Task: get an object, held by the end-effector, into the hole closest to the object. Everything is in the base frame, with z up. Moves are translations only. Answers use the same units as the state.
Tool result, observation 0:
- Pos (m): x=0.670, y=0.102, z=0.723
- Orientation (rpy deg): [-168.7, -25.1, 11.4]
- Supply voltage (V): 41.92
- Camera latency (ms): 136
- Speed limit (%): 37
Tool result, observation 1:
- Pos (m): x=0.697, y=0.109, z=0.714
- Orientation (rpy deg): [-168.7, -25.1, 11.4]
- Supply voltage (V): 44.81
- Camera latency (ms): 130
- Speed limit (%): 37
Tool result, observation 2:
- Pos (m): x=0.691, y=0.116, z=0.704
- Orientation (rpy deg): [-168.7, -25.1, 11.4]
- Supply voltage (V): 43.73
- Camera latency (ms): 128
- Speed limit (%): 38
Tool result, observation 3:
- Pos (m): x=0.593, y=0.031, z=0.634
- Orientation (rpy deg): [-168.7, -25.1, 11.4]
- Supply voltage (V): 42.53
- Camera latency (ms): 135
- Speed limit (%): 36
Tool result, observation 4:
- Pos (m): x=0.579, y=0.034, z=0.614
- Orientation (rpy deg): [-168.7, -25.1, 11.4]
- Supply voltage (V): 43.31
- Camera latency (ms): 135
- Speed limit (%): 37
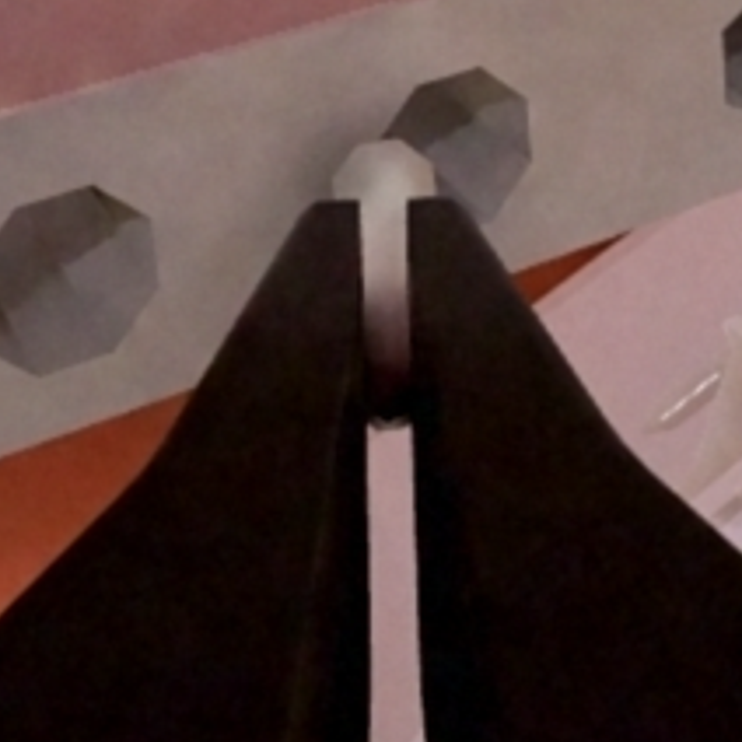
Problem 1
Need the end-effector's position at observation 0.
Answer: x=0.670, y=0.102, z=0.723
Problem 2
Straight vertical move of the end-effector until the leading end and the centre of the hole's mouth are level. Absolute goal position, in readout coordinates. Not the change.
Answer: x=0.579, y=0.034, z=0.611
